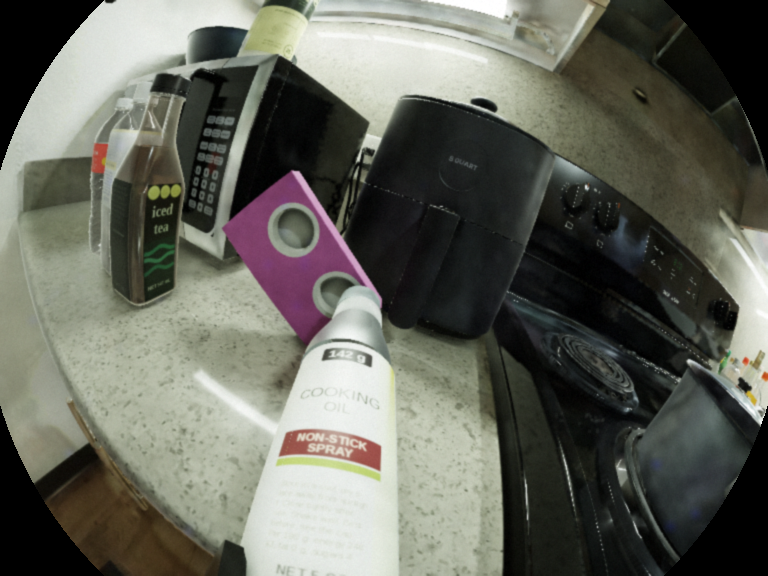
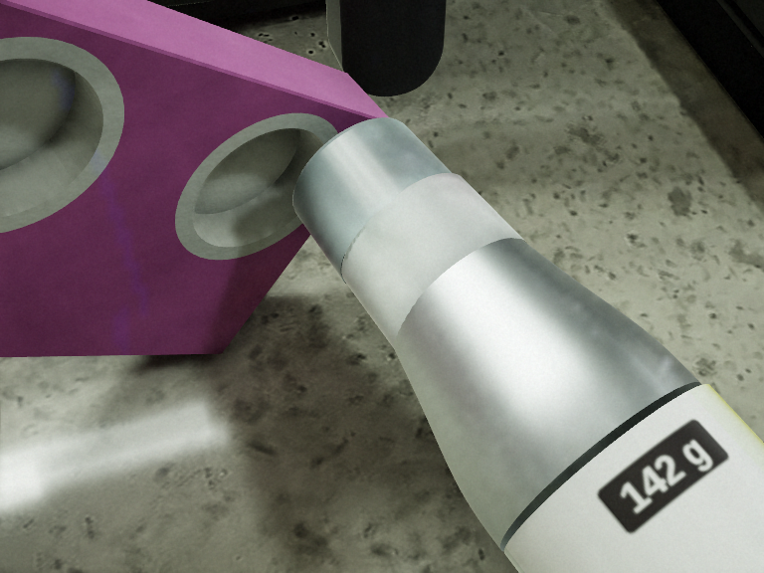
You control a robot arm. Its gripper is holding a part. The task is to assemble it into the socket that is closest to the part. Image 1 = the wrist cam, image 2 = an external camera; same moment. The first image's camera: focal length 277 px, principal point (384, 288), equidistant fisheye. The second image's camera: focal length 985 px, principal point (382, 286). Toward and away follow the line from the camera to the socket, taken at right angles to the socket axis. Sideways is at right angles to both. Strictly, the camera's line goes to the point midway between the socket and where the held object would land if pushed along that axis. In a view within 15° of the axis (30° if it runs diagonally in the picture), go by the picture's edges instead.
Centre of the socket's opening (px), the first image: (338, 296)
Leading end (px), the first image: (360, 303)
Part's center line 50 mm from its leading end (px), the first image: (353, 338)
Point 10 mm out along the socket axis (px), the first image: (336, 301)
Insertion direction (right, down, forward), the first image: [0.01, -0.36, 0.93]
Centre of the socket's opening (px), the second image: (262, 190)
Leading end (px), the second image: (349, 168)
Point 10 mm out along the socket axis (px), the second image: (284, 218)
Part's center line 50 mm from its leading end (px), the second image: (480, 323)
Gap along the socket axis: 8.0 mm
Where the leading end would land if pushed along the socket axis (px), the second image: (331, 147)
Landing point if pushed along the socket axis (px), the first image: (360, 299)
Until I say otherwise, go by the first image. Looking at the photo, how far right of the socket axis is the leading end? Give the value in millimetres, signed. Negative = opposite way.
19.3
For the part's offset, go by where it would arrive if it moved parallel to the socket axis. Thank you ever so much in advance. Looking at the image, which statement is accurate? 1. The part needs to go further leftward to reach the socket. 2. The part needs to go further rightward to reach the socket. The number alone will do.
1
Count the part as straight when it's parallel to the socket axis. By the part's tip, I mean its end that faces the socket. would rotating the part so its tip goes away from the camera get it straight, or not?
yes
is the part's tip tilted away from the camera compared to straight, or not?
no
